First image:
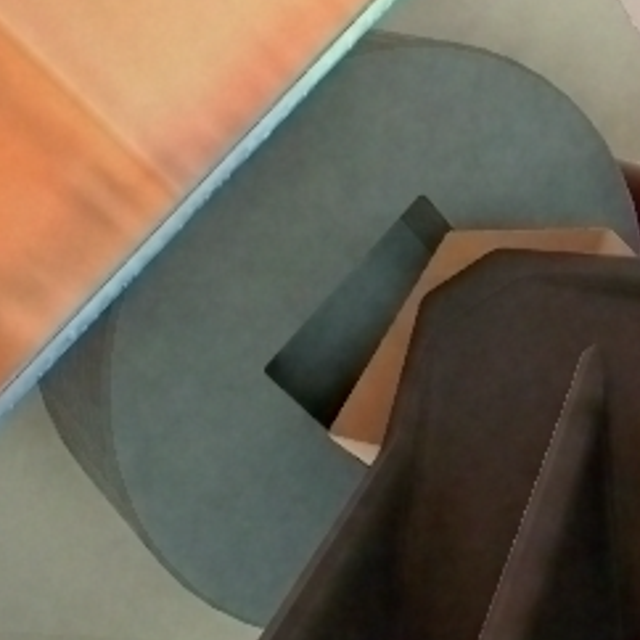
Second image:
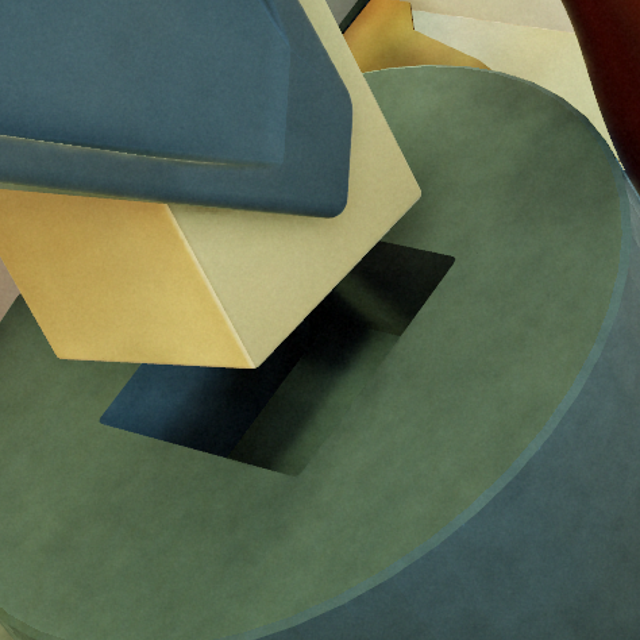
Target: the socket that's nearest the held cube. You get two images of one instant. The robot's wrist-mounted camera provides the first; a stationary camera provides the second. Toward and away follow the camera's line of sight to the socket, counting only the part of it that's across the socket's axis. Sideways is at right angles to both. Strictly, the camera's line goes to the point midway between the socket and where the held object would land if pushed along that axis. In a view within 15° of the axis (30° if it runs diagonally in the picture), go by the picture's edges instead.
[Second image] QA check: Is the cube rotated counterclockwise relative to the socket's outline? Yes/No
Yes
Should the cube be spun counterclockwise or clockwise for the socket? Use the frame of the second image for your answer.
Clockwise
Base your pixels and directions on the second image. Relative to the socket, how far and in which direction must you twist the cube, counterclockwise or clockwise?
Twist it 5° clockwise.
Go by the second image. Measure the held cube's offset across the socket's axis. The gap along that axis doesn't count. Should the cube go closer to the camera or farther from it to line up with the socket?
Farther
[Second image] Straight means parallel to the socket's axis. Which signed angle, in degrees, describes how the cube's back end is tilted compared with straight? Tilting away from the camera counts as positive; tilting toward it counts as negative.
+11°
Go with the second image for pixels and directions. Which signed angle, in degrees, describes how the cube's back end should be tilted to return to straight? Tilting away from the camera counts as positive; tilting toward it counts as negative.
-11°
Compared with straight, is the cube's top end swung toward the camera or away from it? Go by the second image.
The top end is swung away from the camera.
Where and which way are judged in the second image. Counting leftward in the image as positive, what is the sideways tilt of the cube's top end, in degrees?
-7°
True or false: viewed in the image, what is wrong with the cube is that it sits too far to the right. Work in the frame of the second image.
True
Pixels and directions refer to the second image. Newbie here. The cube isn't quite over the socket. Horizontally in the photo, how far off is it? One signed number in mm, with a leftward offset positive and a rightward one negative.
-1 mm
